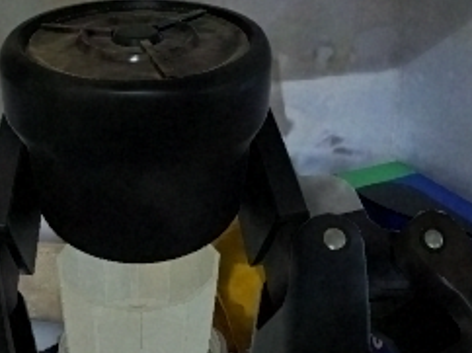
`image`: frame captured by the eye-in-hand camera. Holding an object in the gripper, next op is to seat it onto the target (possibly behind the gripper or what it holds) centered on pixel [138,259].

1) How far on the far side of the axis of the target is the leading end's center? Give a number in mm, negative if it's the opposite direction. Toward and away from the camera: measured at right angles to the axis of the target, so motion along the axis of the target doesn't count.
-1

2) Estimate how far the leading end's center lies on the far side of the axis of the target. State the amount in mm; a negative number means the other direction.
-1

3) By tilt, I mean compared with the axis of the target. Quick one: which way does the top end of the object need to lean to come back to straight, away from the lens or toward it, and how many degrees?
Away from the lens, 16°

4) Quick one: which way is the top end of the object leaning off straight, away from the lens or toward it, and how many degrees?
Toward the lens, 16°

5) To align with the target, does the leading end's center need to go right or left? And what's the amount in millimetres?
left, 1 mm

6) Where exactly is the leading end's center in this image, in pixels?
(140,187)

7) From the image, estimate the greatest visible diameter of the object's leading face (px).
203 px

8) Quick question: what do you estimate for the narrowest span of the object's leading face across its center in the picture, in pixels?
132 px

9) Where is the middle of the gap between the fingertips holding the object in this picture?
(135,112)

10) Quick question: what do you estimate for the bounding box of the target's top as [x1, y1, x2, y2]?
[55, 220, 219, 310]

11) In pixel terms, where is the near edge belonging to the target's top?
(138,312)

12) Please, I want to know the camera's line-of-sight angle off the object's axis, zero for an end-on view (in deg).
49 deg

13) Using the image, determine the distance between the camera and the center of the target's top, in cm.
10.5 cm

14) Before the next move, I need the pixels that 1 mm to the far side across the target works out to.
2.2

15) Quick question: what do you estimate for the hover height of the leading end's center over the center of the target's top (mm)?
22 mm

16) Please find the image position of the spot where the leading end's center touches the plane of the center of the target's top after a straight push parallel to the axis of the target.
(140,260)

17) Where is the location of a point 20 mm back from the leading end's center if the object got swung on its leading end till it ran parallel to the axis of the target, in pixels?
(139,104)

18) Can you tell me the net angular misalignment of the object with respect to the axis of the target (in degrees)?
16 deg
